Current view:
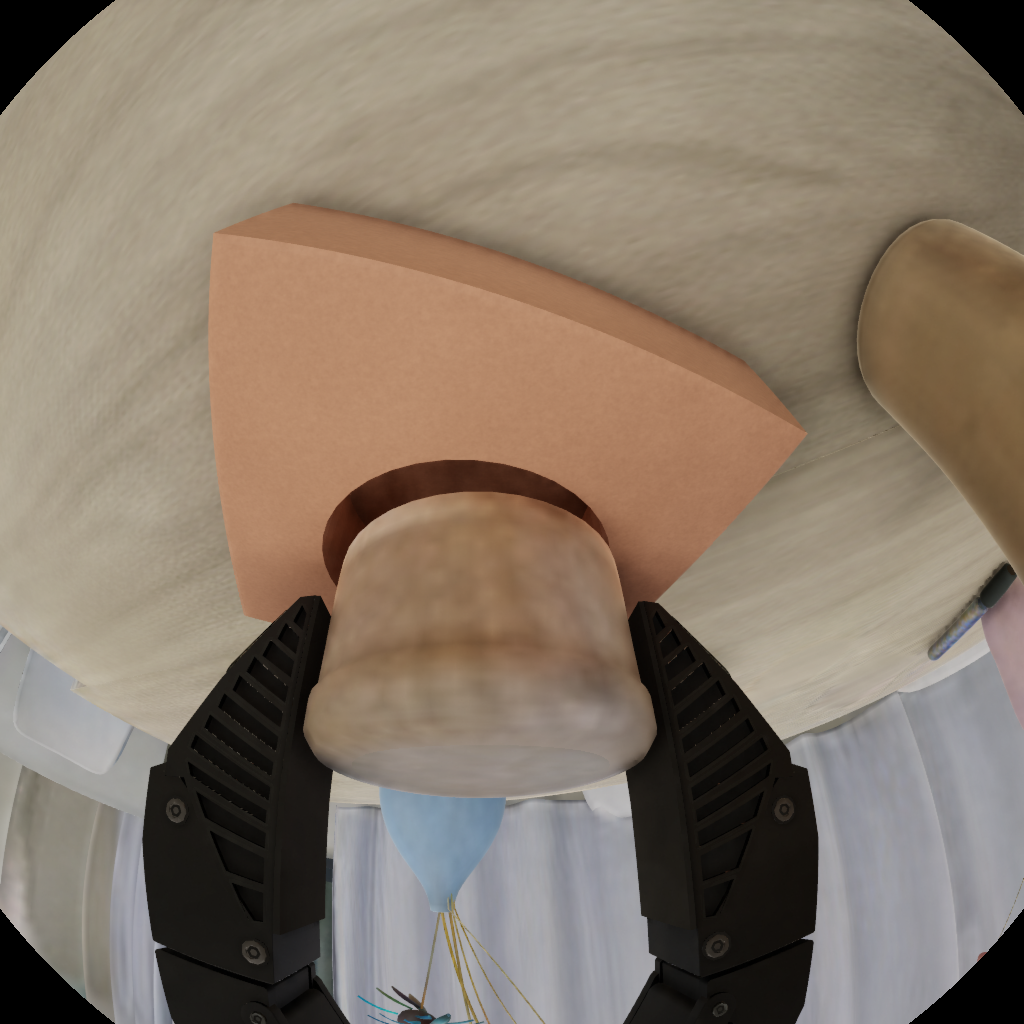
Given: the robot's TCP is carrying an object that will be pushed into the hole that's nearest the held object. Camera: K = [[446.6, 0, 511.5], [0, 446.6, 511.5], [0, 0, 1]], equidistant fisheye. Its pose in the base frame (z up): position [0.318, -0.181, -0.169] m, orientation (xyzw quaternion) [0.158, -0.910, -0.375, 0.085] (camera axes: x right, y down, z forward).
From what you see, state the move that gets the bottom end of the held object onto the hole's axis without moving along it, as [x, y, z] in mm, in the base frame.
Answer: [4.3, -2.7, 0.0]

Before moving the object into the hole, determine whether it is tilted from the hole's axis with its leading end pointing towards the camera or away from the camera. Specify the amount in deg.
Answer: 1 degree away

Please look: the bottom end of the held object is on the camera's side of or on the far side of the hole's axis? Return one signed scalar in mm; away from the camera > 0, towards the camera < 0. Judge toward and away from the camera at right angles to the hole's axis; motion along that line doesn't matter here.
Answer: 4

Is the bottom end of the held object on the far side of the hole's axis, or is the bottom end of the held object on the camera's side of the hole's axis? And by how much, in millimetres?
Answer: 4 mm to the far side

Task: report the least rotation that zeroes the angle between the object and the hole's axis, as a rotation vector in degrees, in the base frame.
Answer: [-1, 0, 0]

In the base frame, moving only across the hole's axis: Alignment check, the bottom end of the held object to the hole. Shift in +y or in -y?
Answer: -y

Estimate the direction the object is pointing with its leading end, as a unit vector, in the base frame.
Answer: [0.00, 0.02, -1.00]

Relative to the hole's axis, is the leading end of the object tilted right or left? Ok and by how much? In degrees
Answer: 0 degrees

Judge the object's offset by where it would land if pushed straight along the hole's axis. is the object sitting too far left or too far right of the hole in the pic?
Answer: too far right

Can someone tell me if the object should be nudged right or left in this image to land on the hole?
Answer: It should be nudged left.

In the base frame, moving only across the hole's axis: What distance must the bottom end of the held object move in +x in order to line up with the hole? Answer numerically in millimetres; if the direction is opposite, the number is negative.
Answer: 4

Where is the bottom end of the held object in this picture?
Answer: [479, 591]

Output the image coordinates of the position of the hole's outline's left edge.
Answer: [325, 567]

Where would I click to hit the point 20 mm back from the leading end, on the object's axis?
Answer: [479, 667]

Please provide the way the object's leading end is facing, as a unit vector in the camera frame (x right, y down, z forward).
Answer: [-0.04, -0.70, 0.72]

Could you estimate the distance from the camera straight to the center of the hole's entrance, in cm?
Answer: 10.4 cm

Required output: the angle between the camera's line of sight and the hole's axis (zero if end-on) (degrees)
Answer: 53

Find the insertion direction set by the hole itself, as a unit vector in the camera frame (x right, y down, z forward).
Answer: [-0.04, -0.71, 0.70]

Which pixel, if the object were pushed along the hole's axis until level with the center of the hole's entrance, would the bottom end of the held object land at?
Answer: [479, 583]
